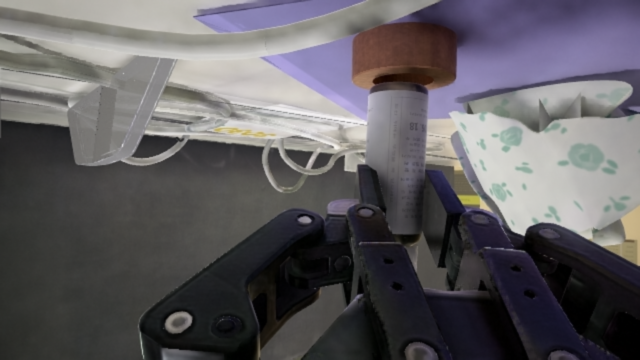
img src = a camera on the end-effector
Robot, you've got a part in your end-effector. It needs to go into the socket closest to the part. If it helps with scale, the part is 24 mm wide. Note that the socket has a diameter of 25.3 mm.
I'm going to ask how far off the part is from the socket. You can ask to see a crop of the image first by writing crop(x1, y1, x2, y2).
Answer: crop(240, 40, 490, 290)
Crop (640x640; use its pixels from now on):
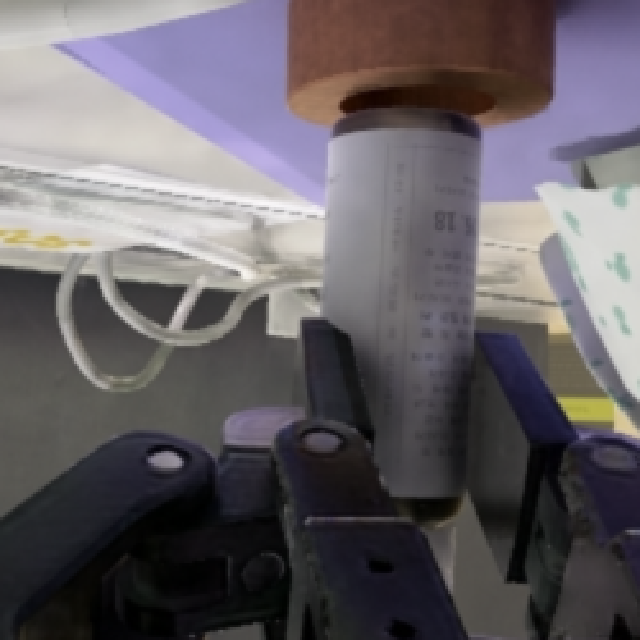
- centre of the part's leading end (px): (406, 122)
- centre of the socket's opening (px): (416, 105)
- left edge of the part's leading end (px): (331, 121)
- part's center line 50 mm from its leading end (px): (390, 438)
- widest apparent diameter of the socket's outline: 157 px
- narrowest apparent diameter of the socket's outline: 38 px
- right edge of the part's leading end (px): (482, 122)
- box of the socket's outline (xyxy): [338, 85, 495, 123]
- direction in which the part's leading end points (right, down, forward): [0.05, -1.00, 0.01]
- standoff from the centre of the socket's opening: 4.2 mm
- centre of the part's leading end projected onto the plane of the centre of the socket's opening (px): (406, 95)
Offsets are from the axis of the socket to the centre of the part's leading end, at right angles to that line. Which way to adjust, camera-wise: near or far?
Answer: Far.
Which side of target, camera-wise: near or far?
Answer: Near.
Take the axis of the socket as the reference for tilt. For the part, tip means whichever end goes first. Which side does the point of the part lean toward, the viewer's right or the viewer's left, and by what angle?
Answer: The viewer's right, 2°
